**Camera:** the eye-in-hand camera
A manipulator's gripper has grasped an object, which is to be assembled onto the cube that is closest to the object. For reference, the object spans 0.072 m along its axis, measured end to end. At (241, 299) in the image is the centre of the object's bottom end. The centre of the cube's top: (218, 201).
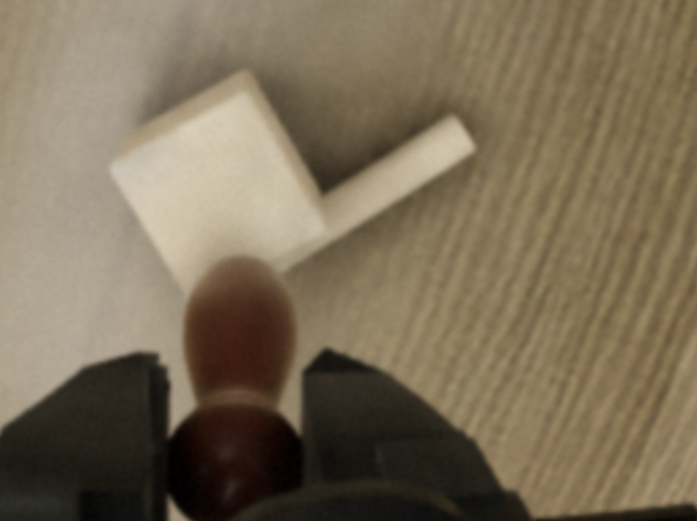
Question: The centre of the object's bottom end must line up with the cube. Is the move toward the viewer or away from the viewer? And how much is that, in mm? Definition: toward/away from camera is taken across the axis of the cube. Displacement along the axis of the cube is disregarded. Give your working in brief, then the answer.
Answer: Leading end at (241, 299), cube at (218, 201)
Gap along the axis ≈ 3.3 mm
Pushed straight on, it lands at (241, 293)
Its miss has a component of 90.2 px away from the viewer
Scale that way ≈ 5.26 px/mm
Offset = 90.2 / 5.26 = 17.1 mm
Answer: Toward, 17.1 mm

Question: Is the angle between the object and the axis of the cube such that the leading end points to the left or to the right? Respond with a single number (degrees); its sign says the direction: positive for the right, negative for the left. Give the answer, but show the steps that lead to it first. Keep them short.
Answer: Leading end at (241, 299)
50 mm back along its center line: (236, 422)
If it were straight, that would be at (238, 425)
The difference has a component of 1.8 px to the left
At about 7.35 px/mm, that's 1.8 / 7.35 = 0.2 mm
Its tail end leans asin(0.2 / 50) = 0° that way
Answer: 0

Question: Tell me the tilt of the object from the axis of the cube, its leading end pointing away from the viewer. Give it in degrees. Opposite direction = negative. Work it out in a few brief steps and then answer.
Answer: Leading end at (241, 299)
50 mm back along its center line: (236, 422)
If it were straight, that would be at (238, 425)
The difference has a component of 3.1 px toward the viewer
At about 6.38 px/mm, that's 3.1 / 6.38 = 0.5 mm
Its tail end leans asin(0.5 / 50) = 1° that way, so its leading end points away from the viewer
Answer: +1
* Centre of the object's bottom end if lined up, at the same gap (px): (217, 206)
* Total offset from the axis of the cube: 17.9 mm
